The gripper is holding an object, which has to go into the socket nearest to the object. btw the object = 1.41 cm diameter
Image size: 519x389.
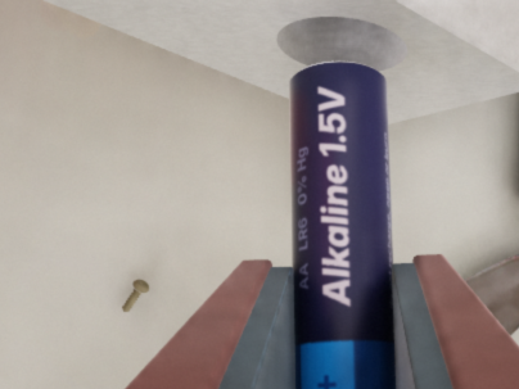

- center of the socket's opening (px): x=342, y=47
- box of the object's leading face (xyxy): [288, 59, 386, 101]
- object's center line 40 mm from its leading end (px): x=345, y=358
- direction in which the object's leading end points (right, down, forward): [-0.03, -0.99, 0.14]
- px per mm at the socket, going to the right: 7.0

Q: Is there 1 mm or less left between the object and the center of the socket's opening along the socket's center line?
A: no
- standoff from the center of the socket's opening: 4 mm
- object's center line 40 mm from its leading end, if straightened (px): x=312, y=358
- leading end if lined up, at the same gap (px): x=339, y=77
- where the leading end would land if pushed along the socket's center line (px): x=340, y=52

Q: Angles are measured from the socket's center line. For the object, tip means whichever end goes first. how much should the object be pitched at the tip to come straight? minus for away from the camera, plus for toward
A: +2.9°

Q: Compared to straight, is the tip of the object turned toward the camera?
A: No

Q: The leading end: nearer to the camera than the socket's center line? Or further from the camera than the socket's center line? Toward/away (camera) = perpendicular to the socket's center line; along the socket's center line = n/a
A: further

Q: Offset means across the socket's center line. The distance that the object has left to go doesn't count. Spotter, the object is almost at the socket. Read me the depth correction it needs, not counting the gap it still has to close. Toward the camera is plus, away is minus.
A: +2 mm
